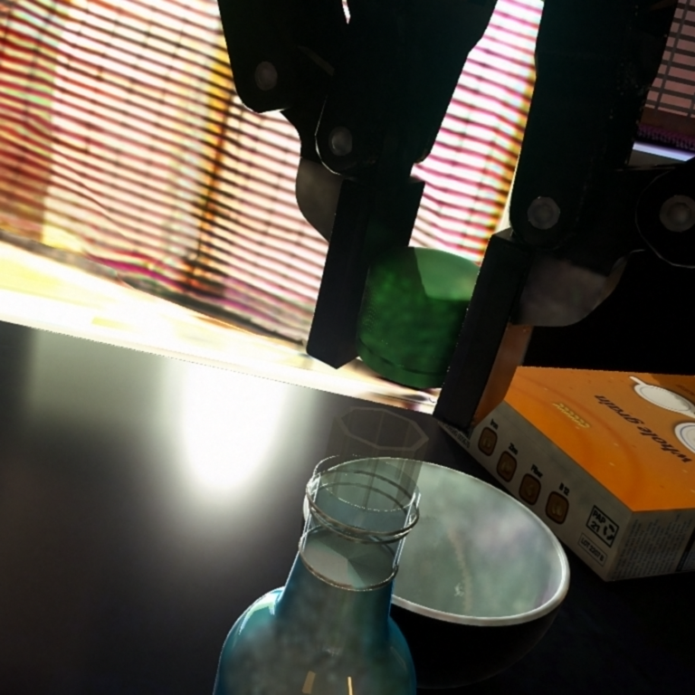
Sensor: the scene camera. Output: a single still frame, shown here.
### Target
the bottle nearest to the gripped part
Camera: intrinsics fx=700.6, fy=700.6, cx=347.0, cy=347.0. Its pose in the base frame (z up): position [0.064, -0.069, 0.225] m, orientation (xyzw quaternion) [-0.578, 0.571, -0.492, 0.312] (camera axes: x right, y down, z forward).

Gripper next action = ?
Tilt the gripped part's upper end 13 degrees away from the viewer, pivoting on its bottom. Move the gripped part 2.8 mm to the left. Then slide it straight on.
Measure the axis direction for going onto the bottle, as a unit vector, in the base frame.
[0.00, 0.00, -1.00]
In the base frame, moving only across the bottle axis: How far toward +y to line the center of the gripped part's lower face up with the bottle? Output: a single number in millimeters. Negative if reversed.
+2.7
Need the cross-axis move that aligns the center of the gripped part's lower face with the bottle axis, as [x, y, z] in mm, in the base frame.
[0.5, 2.7, 0.0]
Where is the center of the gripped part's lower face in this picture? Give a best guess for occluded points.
(414, 353)
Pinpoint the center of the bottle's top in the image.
(381, 427)
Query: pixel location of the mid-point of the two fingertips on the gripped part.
(403, 379)
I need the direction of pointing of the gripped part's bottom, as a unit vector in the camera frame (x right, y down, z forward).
[-0.16, 0.84, 0.53]
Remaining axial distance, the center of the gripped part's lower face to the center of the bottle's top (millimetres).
18.0 mm
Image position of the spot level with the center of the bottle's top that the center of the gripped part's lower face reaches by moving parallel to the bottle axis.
(394, 430)
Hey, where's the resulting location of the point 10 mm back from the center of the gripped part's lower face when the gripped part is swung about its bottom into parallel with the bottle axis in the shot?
(426, 307)
